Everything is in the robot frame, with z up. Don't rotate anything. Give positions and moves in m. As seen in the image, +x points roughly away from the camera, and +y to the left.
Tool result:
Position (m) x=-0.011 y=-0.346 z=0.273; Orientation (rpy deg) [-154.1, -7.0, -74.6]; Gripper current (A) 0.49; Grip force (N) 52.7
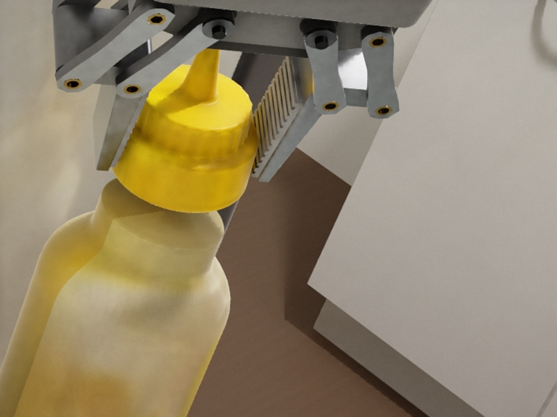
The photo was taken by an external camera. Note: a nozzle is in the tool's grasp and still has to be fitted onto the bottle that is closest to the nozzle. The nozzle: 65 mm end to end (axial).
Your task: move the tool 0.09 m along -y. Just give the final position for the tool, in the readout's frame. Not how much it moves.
x=-0.011 y=-0.436 z=0.273

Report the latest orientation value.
[-154.1, -7.0, -74.6]
